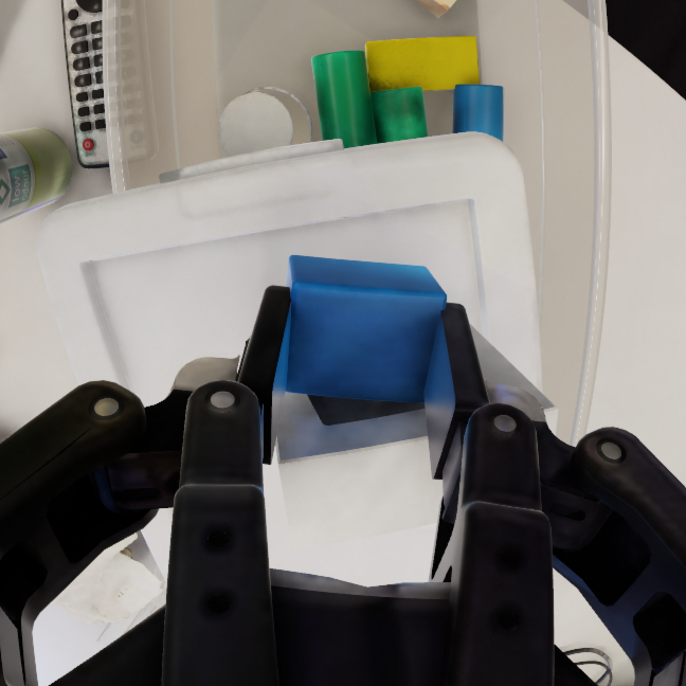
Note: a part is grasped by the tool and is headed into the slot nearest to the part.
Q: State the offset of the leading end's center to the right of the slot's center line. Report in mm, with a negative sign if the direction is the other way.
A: -8.1
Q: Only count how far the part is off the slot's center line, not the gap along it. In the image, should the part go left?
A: No
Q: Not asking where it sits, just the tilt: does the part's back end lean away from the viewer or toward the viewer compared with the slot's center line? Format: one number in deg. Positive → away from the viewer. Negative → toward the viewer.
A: -5.3
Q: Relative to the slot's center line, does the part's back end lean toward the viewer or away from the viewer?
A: toward
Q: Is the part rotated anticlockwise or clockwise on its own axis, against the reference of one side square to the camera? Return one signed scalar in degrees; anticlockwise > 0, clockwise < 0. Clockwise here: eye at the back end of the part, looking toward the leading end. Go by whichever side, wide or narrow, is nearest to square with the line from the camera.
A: 5.6
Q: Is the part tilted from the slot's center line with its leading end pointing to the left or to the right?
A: left
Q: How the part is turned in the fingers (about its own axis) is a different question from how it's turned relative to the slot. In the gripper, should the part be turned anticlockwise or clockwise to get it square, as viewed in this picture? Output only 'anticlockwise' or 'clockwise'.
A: clockwise
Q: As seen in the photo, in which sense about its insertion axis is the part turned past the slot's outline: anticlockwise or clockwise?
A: clockwise
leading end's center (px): [350, 381]
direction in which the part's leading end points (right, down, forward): [-0.10, 0.94, 0.34]
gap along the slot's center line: 4.9 mm
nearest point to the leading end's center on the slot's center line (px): [382, 380]
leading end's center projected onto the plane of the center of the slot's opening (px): [351, 398]
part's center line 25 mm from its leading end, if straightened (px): [342, 287]
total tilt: 12.0°
